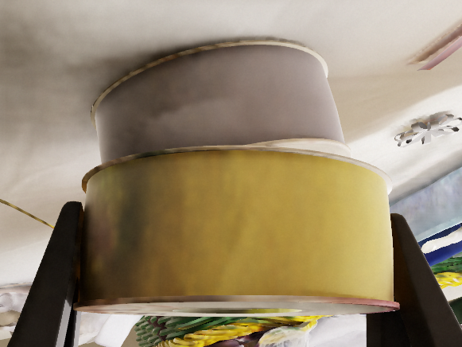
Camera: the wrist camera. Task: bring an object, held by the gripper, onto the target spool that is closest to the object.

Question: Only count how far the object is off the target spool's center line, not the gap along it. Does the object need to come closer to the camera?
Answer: No.
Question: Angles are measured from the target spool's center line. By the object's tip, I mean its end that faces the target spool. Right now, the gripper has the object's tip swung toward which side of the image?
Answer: Right
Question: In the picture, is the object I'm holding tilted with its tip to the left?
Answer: No
